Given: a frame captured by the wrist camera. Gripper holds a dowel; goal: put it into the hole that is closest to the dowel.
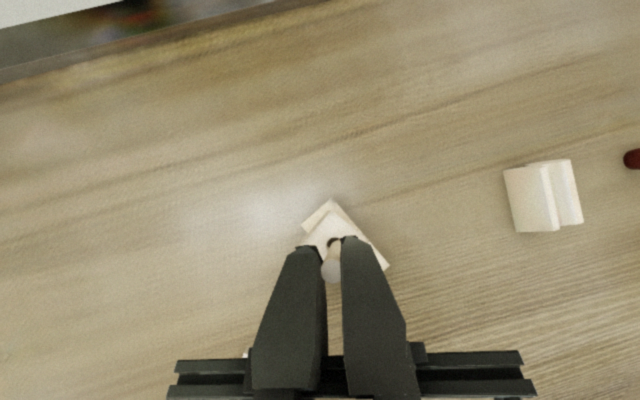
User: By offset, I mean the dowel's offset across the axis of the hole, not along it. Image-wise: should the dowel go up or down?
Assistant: Up

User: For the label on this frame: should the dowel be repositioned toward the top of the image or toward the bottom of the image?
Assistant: Top

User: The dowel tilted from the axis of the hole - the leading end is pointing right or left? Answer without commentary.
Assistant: right

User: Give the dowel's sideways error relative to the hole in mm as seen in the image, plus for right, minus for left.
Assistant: +1.6 mm

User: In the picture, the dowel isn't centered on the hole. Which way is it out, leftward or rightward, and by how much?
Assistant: Rightward, 1.6 mm
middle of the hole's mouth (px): [334, 245]
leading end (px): [338, 248]
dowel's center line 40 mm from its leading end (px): [333, 266]
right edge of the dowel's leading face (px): [346, 248]
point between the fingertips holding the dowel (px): [331, 249]
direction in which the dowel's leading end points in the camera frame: [0.12, 0.01, 0.99]
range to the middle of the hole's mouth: 14.9 cm
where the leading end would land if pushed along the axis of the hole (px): [337, 247]
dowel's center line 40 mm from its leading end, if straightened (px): [348, 265]
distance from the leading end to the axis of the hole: 1.9 mm
